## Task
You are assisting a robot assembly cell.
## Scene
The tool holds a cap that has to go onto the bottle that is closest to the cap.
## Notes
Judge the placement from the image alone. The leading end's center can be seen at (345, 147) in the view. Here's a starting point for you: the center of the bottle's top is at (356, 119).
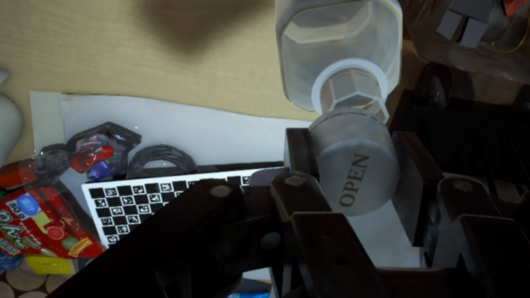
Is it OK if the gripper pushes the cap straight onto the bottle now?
Not yet. Tilt the cap's back end 7° to the far side, pivoting on its leading end. Move the cap 6 mm right and 7 mm to the far side. Then guide it straight on.
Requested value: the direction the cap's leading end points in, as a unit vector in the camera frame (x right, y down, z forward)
[0.01, -0.50, 0.86]
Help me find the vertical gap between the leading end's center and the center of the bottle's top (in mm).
25 mm
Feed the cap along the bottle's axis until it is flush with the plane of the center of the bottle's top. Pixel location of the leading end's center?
(337, 108)
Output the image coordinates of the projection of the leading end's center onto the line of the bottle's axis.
(367, 158)
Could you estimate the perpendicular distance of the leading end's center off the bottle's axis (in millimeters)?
10 mm
